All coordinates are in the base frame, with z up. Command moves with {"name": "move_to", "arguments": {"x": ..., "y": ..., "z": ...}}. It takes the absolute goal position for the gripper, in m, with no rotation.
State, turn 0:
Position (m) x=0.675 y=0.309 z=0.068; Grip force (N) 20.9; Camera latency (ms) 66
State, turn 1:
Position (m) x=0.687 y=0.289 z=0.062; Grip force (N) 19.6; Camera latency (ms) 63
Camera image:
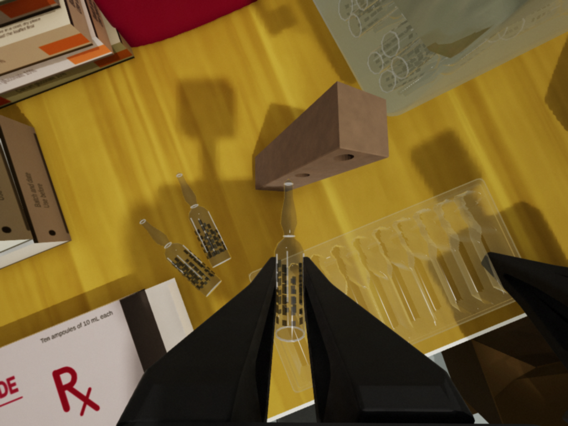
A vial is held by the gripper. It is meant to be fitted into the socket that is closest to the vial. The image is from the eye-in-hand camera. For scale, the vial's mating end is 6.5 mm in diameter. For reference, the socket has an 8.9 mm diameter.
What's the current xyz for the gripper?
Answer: x=0.687 y=0.289 z=0.062
